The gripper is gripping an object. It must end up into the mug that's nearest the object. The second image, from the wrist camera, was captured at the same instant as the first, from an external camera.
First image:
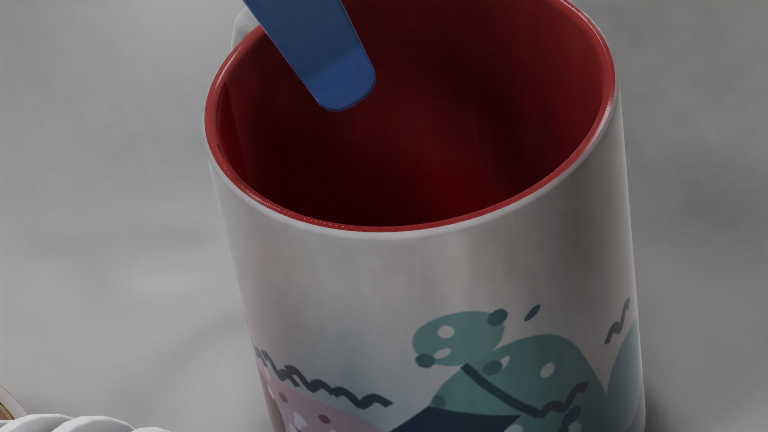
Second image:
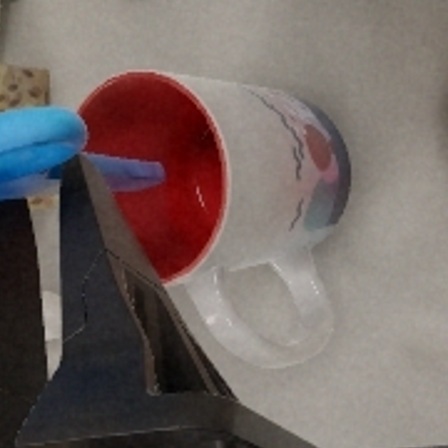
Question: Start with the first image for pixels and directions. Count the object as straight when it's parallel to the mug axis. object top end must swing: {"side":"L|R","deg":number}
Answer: {"side":"R","deg":17}

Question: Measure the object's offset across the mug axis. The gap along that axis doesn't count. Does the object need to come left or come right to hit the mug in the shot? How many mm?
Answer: Right, 10.9 mm

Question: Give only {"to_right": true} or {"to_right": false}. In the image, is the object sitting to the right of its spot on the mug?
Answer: {"to_right": false}

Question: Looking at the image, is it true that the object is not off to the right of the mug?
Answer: Yes
